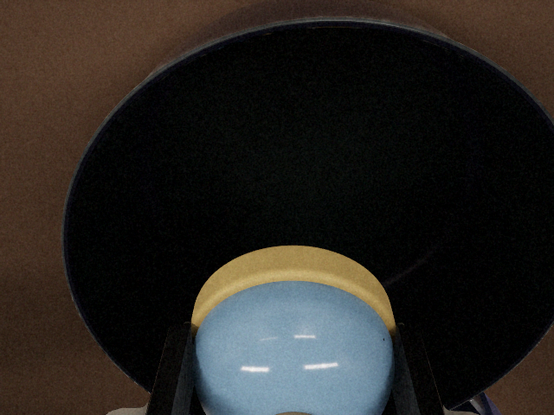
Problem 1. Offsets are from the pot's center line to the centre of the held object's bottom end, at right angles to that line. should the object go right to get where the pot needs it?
yes

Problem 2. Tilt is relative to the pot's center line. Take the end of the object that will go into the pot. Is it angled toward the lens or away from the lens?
Toward the lens

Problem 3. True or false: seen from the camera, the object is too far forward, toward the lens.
False

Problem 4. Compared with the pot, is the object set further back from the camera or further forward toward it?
Further back
